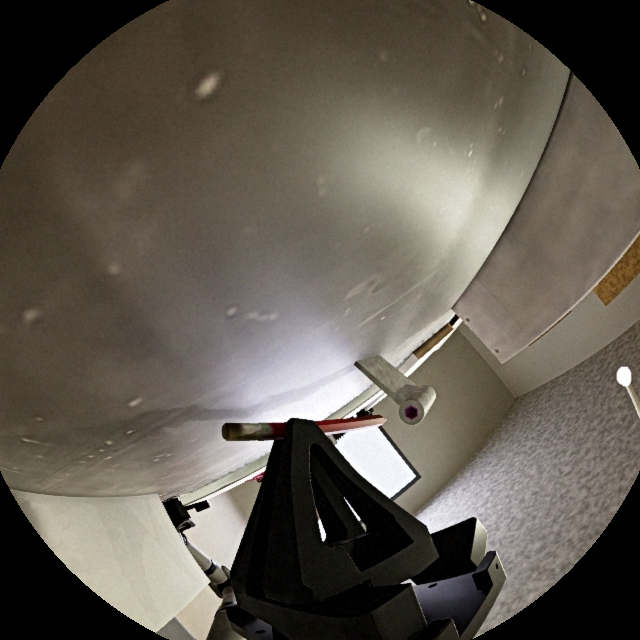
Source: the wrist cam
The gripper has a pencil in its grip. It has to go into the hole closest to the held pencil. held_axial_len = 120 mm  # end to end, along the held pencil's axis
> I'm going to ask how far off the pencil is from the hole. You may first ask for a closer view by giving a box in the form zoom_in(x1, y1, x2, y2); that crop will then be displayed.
zoom_in(350, 360, 450, 460)
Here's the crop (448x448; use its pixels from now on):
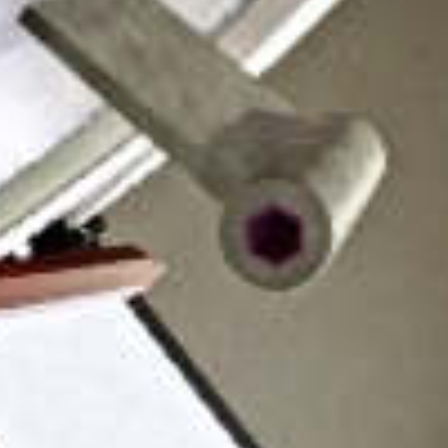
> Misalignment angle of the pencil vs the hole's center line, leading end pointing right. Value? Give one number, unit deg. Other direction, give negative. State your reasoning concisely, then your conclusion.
Leading end at (164, 264)
30 mm back along its center line: (56, 282)
If it were straight, that would be at (87, 333)
The difference has a component of 38.1 px left
At about 6.54 px/mm, that's 38.1 / 6.54 = 5.8 mm
Its rear end leans asin(5.8 / 30) = 11° that way, so its leading end points right
Answer: 11
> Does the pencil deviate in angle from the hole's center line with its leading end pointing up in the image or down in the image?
down
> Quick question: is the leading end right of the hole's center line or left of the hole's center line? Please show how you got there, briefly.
Leading end at (164, 264), hole at (274, 235)
Gap along the axis ≈ 19.8 mm
Pushed straight in, it lands at (203, 227)
Its miss has a component of 71.5 px left
Scale that way ≈ 5.38 px/mm
Offset = 71.5 / 5.38 = 13.3 mm
Answer: left
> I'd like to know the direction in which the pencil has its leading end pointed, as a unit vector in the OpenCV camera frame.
[0.72, 0.23, 0.65]
